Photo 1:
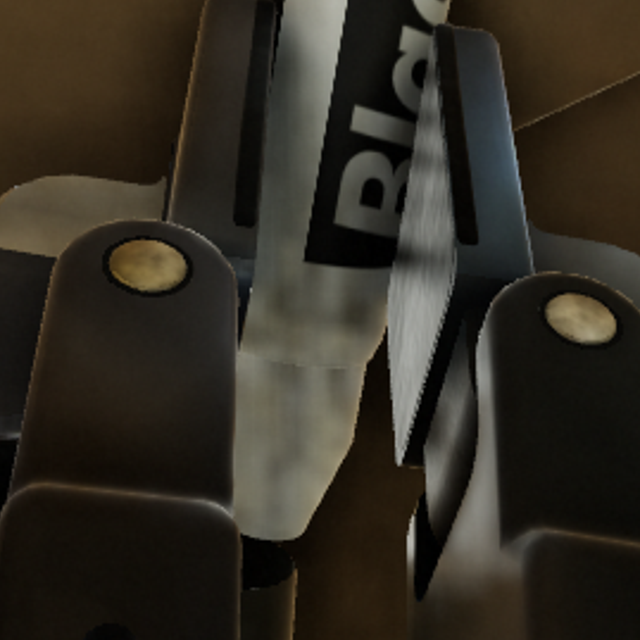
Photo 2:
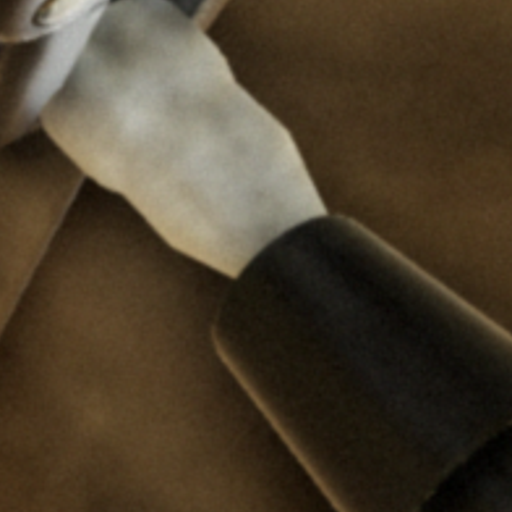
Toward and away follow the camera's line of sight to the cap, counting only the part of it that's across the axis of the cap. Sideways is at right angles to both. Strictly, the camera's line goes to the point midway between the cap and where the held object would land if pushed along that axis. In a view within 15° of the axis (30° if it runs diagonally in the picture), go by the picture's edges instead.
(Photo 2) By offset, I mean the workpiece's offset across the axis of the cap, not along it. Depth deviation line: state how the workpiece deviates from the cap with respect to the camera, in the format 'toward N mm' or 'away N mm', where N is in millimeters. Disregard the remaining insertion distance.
away 4.0 mm

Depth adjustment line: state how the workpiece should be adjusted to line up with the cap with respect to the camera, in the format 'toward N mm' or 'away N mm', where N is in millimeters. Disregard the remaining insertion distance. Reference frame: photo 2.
toward 4.0 mm

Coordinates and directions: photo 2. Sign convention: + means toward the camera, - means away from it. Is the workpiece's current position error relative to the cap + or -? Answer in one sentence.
The error is -.

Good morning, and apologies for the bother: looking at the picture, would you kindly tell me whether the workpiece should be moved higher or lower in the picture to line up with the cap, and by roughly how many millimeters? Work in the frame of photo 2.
Lower, by 2.4 mm

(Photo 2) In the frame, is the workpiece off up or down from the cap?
up

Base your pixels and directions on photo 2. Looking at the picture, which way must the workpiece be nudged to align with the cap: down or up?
Down
